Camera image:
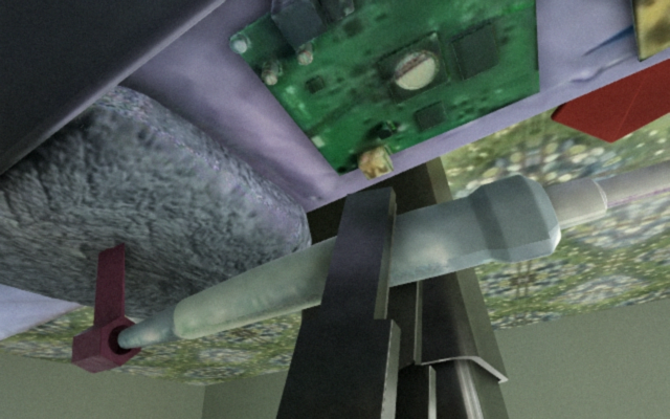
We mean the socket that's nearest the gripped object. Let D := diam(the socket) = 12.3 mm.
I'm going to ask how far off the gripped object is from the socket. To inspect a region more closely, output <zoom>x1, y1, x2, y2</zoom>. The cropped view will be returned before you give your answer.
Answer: <zoom>90, 280, 200, 390</zoom>
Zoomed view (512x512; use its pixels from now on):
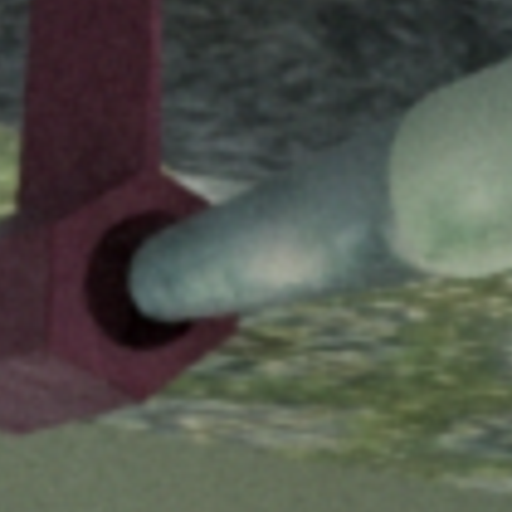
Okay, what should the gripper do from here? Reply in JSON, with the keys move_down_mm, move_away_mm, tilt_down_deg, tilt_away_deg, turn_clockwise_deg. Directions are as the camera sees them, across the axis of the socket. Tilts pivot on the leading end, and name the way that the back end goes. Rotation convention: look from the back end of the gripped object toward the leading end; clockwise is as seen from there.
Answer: {"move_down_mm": -0.2, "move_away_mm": -0.1, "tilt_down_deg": 0, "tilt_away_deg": -4, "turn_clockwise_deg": 0}
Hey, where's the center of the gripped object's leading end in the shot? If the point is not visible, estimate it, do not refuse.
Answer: [166, 276]
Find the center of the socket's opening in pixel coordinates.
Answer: [150, 279]
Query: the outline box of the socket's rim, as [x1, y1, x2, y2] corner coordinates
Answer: [84, 211, 211, 349]
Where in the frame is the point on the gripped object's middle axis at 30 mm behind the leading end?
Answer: [418, 199]
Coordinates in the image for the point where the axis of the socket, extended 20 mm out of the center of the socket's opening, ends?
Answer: [299, 233]
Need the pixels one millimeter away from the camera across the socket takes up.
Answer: 10.5
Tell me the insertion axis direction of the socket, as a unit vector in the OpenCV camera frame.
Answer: [-0.87, 0.33, 0.37]
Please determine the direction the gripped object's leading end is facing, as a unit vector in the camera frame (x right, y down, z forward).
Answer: [-0.90, 0.33, 0.30]
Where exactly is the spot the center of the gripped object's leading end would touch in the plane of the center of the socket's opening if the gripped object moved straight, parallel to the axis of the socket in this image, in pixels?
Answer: [151, 281]
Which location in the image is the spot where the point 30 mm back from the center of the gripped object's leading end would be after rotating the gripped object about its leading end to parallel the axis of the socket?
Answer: [397, 206]
